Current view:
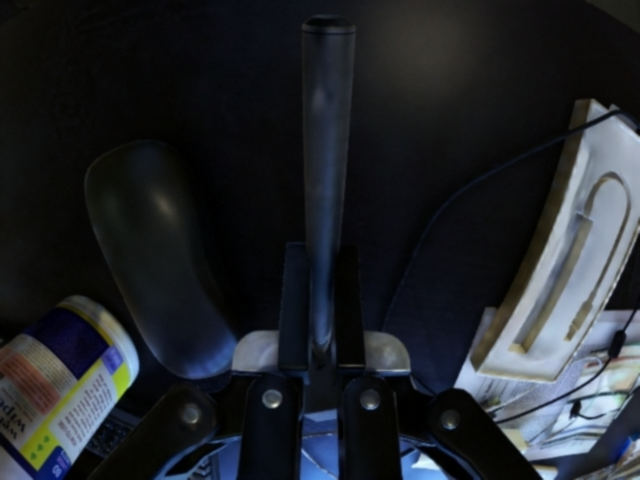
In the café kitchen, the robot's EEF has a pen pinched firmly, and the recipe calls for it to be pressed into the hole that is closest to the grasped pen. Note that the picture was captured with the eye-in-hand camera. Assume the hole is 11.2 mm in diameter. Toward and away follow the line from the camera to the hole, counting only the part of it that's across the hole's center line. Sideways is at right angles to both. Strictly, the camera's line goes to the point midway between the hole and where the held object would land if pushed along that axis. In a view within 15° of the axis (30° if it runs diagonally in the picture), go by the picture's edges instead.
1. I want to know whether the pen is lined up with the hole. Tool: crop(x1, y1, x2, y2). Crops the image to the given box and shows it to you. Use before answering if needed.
crop(270, 300, 370, 400)
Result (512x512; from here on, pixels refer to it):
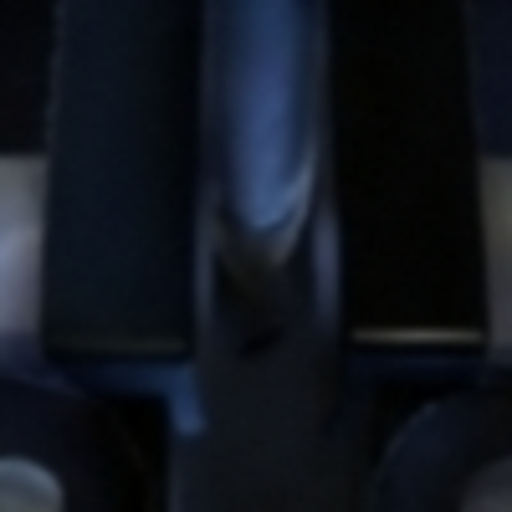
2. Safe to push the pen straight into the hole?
Not yet. Swing the pen's rear end 10.8° to the left, pivoting on its leading end. Shift the pen 3 mm to the left and 1 mm toward the viewer. Then guide it straight in.
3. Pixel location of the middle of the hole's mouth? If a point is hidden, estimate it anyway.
(234, 303)
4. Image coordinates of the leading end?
(253, 269)
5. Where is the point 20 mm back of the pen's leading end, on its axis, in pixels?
(256, 179)
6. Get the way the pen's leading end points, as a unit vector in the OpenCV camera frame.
[-0.01, 0.68, 0.74]
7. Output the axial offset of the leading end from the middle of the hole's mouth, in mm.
3
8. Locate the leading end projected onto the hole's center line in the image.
(229, 295)
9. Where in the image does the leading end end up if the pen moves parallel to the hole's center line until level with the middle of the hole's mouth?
(258, 277)
